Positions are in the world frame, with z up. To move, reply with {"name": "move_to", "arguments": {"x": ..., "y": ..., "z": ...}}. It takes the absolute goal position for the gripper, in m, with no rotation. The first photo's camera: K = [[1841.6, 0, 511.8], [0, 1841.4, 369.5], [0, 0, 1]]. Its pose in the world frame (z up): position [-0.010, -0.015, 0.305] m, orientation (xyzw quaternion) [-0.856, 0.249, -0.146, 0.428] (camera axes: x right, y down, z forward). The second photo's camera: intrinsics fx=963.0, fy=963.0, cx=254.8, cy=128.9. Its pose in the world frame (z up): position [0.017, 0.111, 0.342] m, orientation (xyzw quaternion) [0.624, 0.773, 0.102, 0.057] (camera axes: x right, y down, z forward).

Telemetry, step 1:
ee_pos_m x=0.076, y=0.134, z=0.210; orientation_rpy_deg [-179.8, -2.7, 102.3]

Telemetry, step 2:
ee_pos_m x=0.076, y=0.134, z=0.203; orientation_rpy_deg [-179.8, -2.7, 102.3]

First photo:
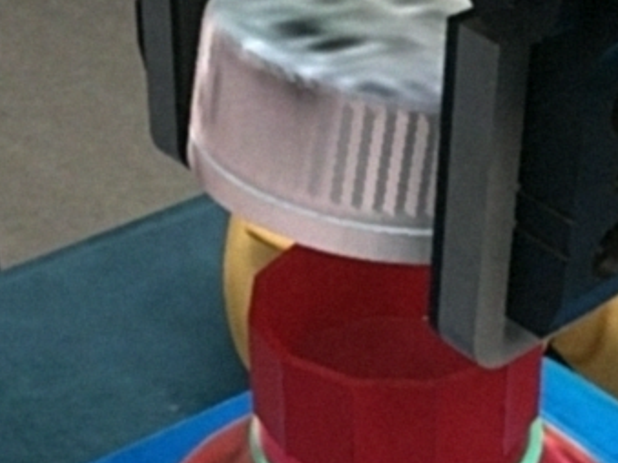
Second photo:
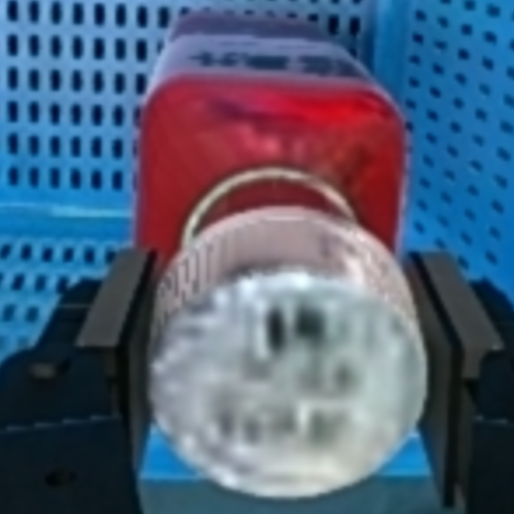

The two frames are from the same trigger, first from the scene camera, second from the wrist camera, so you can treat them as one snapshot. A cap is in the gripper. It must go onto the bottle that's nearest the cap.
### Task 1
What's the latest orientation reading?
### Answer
[-179.8, -2.7, 102.3]

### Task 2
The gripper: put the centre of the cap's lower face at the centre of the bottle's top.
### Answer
{"name": "move_to", "arguments": {"x": 0.079, "y": 0.135, "z": 0.185}}

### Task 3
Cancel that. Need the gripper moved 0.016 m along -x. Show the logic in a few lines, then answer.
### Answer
Now at x=0.076, y=0.134, z=0.203
Move by x=-0.016, y=0.000, z=0.000
x: 0.076 - 0.016 = 0.060
y: 0.134 + 0.000 = 0.134
z: 0.203 + 0.000 = 0.203
=> {"name": "move_to", "arguments": {"x": 0.060, "y": 0.134, "z": 0.203}}
